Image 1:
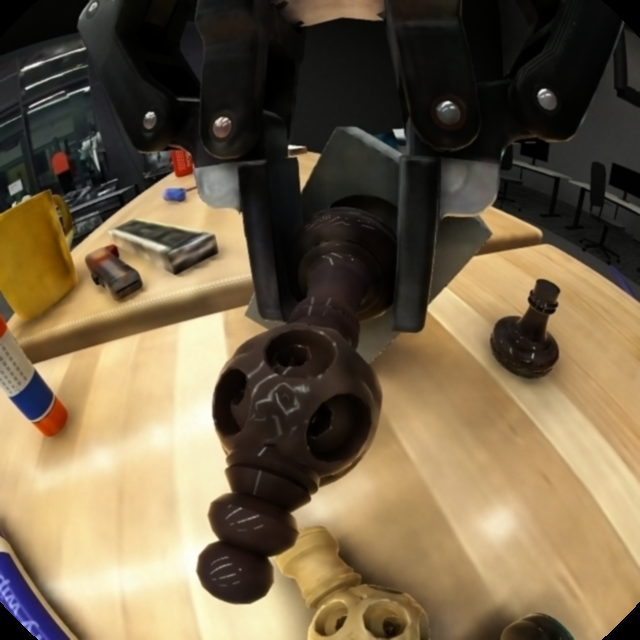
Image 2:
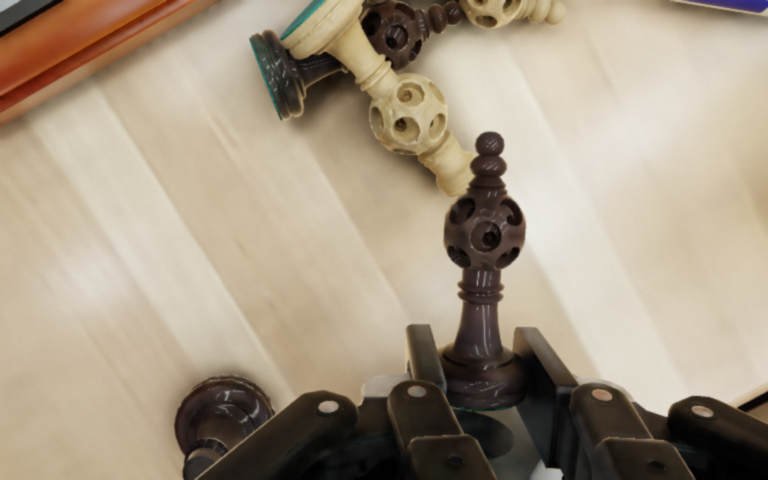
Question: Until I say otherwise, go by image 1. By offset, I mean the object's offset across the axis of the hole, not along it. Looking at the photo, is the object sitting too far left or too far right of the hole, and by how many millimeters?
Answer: Too far left, 2.9 mm
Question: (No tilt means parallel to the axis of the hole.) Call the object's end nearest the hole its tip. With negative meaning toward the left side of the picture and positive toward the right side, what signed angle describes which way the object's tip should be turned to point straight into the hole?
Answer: +3°
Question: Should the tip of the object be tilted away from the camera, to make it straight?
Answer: No
